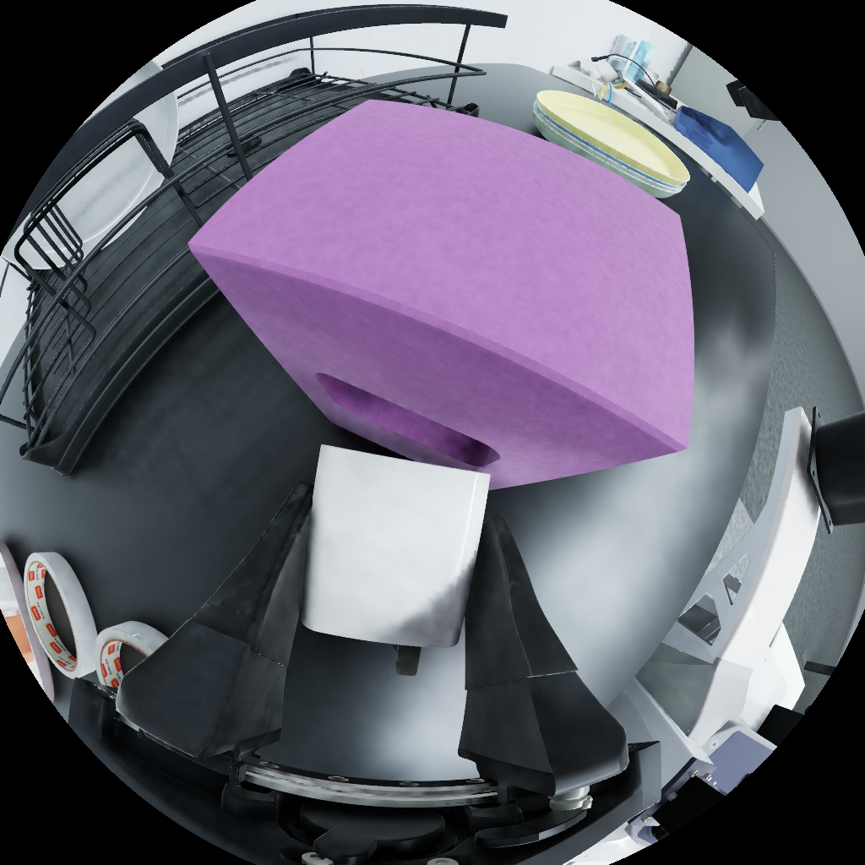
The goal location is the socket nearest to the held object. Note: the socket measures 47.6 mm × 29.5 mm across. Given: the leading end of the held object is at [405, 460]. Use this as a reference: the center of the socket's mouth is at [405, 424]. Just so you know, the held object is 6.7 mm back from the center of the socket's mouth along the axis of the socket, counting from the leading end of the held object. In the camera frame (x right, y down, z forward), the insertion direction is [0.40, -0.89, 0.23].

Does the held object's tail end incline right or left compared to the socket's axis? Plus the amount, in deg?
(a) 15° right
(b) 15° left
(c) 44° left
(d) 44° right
a
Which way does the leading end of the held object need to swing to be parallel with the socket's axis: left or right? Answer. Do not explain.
Right
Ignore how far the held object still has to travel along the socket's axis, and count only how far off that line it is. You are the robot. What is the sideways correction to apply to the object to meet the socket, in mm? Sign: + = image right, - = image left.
-4.0 mm
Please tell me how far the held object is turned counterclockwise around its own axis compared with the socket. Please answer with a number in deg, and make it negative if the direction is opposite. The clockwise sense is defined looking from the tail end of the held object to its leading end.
-5
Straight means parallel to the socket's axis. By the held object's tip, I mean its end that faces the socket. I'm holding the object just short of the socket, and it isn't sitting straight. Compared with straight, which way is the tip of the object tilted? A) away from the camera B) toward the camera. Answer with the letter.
B
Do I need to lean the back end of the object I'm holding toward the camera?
Yes.
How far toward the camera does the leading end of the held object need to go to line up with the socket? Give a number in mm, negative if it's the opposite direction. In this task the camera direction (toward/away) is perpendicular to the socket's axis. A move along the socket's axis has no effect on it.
11.5
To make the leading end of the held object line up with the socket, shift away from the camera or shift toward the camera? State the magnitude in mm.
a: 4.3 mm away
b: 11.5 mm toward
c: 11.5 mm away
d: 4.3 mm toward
b
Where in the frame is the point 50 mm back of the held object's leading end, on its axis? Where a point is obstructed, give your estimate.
[379, 620]
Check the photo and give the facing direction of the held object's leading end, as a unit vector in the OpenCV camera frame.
[0.17, -0.98, 0.11]
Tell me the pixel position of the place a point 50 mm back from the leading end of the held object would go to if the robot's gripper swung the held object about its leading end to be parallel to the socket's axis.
[336, 614]
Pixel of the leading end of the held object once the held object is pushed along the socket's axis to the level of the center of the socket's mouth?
[415, 438]
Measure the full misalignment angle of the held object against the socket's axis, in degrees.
16°
